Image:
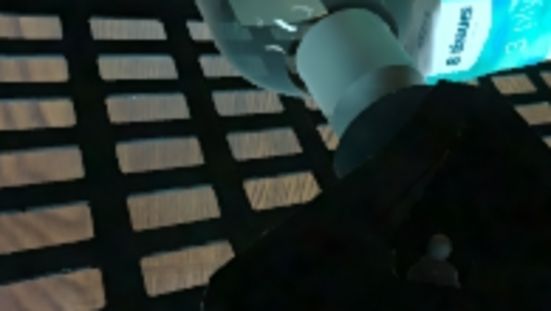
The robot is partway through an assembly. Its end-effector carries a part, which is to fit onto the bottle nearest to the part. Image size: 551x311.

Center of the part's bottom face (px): [399, 139]
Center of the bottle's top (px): [383, 108]
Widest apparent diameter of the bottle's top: 104 px
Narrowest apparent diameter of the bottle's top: 66 px
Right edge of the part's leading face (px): [456, 99]
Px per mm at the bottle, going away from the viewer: 2.5
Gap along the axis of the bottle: 14 mm
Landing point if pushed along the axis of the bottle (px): [373, 99]
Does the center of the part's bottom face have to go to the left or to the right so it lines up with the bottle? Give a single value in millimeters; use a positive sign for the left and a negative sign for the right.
-1
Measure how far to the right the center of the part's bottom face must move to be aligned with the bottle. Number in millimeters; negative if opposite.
1
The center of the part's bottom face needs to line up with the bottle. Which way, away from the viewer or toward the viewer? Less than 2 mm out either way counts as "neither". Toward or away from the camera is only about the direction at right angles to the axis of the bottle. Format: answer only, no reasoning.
Away
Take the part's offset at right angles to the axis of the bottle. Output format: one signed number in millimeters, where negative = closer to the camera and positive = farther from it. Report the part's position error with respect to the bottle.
-5
